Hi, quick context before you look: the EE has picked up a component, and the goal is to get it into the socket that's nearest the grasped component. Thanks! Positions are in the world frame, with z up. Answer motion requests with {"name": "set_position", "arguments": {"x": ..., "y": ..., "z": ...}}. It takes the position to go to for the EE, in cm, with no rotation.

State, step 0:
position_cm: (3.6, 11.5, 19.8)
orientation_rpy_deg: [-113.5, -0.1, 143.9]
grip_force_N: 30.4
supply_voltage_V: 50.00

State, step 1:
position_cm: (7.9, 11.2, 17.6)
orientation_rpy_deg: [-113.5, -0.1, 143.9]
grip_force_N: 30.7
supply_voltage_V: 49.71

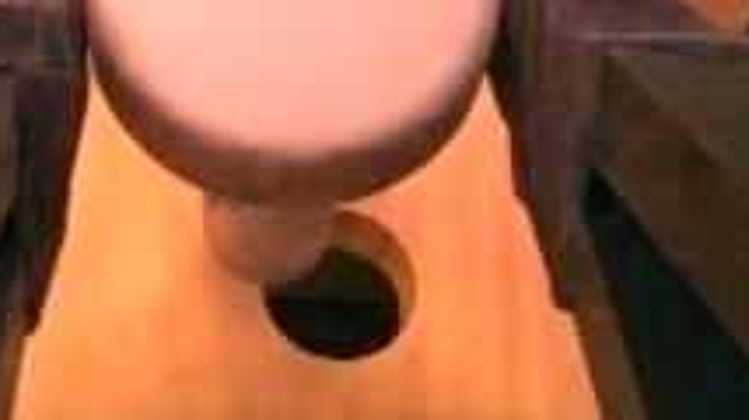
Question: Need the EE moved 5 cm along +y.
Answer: {"name": "set_position", "arguments": {"x": 7.9, "y": 16.2, "z": 17.6}}
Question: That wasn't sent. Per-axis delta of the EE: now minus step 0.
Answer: (4.3, -0.3, -2.2)
